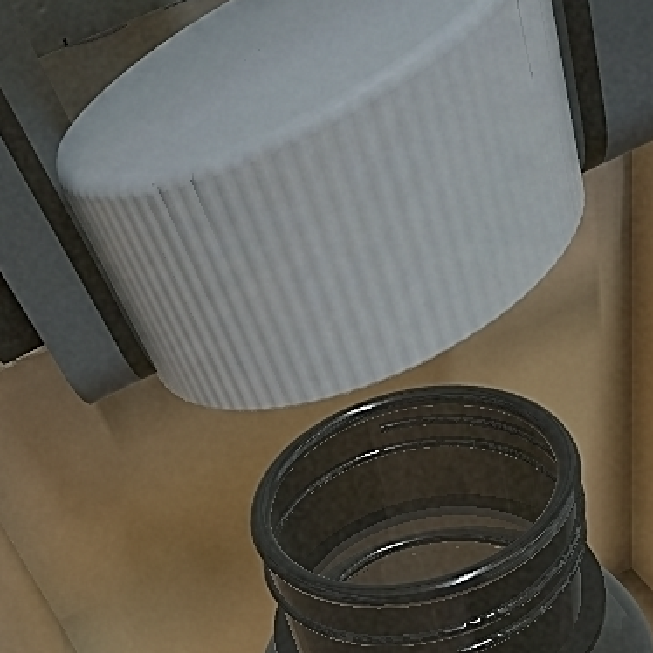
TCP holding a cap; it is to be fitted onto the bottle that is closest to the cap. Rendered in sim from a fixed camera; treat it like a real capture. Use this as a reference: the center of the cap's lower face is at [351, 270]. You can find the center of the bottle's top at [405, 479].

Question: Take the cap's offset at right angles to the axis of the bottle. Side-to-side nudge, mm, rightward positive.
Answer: 1 mm
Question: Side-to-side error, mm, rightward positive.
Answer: -1 mm
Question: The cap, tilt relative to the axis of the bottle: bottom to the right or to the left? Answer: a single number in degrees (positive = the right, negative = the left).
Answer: 7
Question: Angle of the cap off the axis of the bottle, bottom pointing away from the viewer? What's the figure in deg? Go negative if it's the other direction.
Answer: -1
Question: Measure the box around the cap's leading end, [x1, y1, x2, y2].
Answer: [154, 146, 585, 413]
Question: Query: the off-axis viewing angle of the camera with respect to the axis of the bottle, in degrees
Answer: 52
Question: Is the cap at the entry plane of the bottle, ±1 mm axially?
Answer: No
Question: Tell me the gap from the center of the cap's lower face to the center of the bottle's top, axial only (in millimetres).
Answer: 23
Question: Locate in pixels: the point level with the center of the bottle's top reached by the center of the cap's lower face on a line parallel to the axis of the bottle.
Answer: [396, 482]
